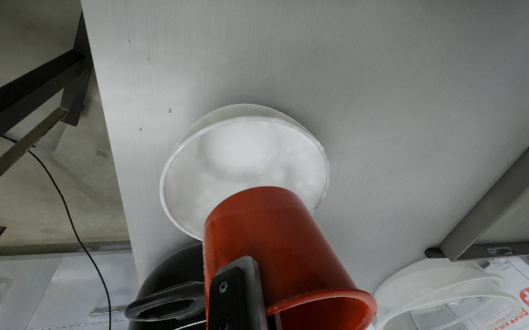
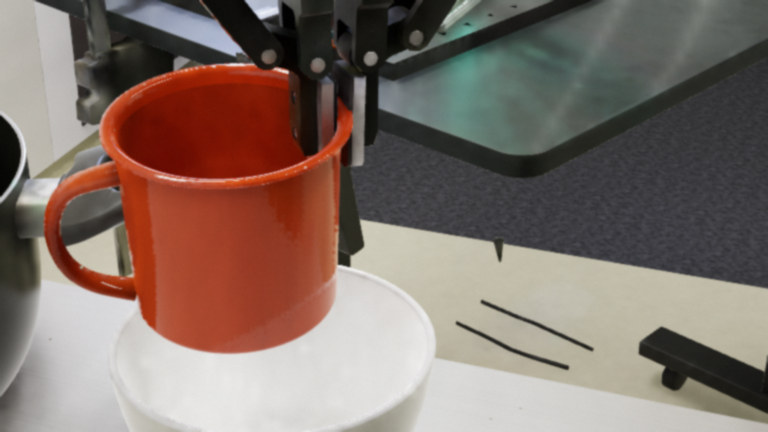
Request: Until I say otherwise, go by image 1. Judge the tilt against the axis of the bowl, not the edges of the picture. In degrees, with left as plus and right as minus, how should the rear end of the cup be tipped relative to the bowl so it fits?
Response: +5°
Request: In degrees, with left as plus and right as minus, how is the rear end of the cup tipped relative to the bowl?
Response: -5°
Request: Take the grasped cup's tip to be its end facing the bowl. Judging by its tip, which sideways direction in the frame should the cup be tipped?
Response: Right
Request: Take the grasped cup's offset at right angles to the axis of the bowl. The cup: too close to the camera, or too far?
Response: Too far
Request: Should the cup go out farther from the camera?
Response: No
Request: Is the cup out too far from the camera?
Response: Yes
